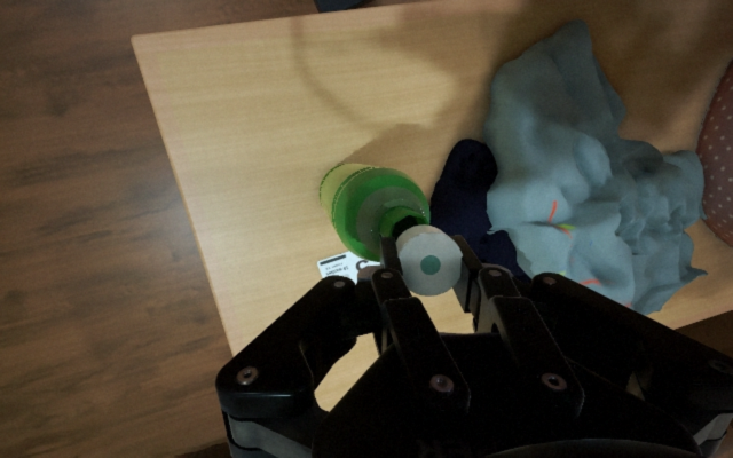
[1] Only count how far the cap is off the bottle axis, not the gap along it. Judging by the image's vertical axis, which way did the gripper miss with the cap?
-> Down
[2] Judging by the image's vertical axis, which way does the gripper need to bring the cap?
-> Up
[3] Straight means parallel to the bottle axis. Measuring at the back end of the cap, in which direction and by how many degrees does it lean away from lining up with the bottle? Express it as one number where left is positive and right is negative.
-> +11°
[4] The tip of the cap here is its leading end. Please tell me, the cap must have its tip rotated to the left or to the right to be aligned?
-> To the left.
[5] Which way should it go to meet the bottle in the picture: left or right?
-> Left
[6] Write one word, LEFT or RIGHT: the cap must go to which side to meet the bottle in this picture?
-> LEFT
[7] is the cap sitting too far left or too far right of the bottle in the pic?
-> too far right
